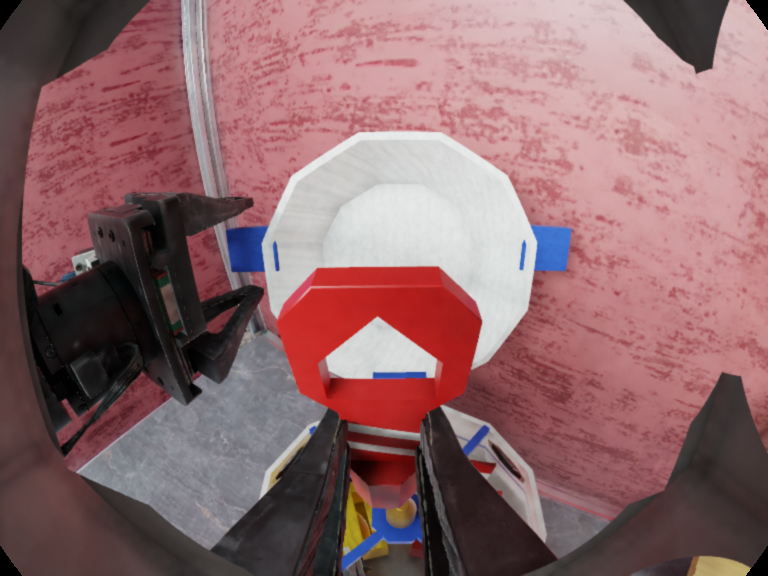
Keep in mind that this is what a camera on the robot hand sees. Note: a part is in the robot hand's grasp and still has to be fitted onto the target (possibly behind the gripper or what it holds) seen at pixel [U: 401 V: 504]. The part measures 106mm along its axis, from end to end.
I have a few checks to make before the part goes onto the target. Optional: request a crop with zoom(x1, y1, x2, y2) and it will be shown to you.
zoom(330, 430, 440, 540)
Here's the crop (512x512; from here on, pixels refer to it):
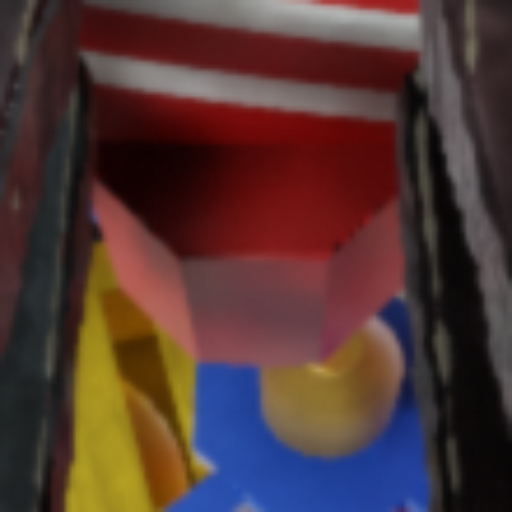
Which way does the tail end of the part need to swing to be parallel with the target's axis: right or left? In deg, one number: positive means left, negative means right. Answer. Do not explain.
0
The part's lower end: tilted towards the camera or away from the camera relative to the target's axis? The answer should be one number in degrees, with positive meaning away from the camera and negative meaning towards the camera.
0
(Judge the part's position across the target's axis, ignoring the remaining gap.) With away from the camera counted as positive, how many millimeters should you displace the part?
-0.9 mm
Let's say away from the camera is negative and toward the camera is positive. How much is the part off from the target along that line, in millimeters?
-0.9 mm
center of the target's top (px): (333, 346)
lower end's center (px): (261, 239)
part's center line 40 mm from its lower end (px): (252, 57)
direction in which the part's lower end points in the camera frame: [0.02, 0.81, 0.58]
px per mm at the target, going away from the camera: 7.9
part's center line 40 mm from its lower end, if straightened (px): (253, 55)
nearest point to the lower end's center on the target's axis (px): (343, 249)
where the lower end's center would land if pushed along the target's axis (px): (266, 338)
